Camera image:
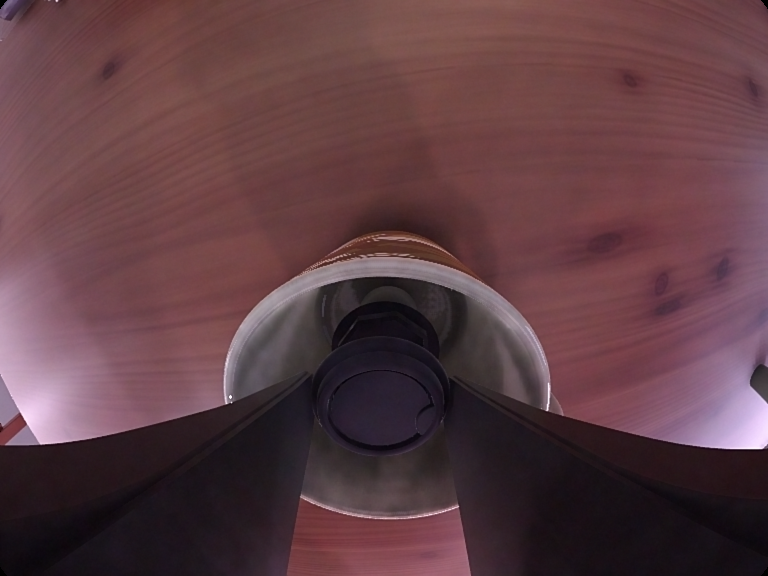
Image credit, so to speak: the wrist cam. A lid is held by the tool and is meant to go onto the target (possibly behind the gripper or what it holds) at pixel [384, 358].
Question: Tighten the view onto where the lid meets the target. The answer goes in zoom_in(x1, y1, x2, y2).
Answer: zoom_in(270, 270, 520, 520)
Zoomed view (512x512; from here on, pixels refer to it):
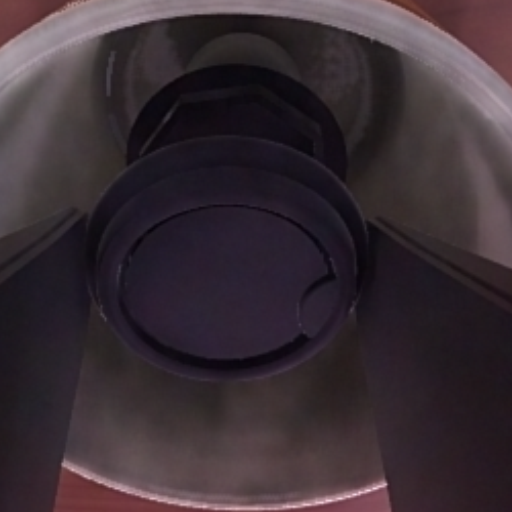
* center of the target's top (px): [234, 181]
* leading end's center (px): [226, 260]
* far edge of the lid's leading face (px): [217, 358]

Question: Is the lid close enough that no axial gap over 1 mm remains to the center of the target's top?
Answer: no
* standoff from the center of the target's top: 21 mm
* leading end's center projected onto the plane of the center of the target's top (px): [232, 179]

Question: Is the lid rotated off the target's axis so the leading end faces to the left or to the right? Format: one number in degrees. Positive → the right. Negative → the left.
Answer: -4

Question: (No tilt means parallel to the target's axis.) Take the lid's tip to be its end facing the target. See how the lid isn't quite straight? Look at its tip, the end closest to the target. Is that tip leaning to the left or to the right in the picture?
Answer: Left
